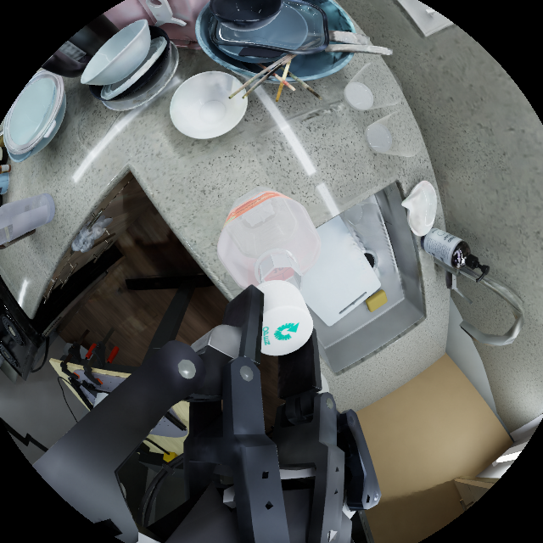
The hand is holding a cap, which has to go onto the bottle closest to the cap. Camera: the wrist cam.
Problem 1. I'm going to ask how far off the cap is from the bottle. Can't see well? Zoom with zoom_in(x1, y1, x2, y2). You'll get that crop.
zoom_in(220, 240, 360, 380)
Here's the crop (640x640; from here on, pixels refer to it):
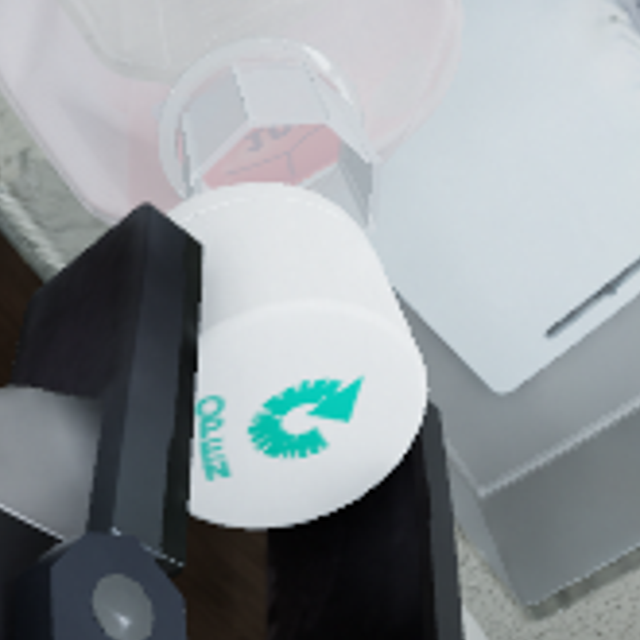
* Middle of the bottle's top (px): [288, 202]
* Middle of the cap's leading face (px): [244, 305]
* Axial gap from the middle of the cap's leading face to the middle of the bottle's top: 19.8 mm
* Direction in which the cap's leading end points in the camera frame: [-0.19, -0.40, 0.90]
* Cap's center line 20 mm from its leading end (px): [284, 409]
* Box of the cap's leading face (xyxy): [107, 181, 375, 411]
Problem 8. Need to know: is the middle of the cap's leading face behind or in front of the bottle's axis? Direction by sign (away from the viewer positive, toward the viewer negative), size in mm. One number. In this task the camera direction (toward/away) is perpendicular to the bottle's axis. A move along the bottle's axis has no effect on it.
0.5
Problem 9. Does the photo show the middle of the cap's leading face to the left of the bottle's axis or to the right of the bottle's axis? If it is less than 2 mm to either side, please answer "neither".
Left
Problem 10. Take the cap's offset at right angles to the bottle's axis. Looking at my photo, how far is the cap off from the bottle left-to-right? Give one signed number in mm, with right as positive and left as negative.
-8.8 mm
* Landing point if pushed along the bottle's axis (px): [226, 222]
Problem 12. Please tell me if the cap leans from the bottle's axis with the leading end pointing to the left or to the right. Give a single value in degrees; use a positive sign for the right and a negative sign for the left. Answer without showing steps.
-5
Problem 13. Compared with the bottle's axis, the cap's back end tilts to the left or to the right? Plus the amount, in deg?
Right, 5°
